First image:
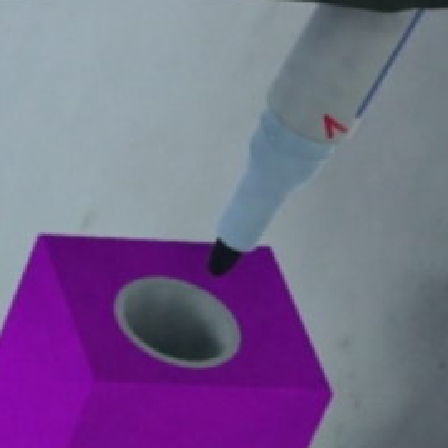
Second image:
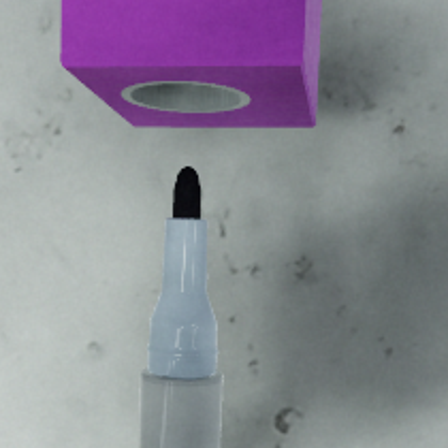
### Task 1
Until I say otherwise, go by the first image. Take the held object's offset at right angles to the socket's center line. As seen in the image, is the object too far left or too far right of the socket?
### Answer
Too far right
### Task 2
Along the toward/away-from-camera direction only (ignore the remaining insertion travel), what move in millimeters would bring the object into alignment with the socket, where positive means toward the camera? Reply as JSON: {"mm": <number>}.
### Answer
{"mm": 1.4}
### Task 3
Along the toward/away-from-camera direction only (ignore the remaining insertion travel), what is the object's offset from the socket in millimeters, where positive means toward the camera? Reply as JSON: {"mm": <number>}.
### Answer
{"mm": -1.4}
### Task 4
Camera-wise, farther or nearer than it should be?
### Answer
Farther
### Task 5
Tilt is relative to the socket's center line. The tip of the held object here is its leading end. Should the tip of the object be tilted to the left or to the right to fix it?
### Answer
The tip should be tilted to the right.
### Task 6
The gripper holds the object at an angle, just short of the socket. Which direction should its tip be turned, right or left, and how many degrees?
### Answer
Right, 6 degrees
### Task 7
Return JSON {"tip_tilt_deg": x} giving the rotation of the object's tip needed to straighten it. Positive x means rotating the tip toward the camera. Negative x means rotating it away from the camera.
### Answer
{"tip_tilt_deg": -2}
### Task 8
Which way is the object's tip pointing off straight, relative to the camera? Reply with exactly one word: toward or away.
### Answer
toward
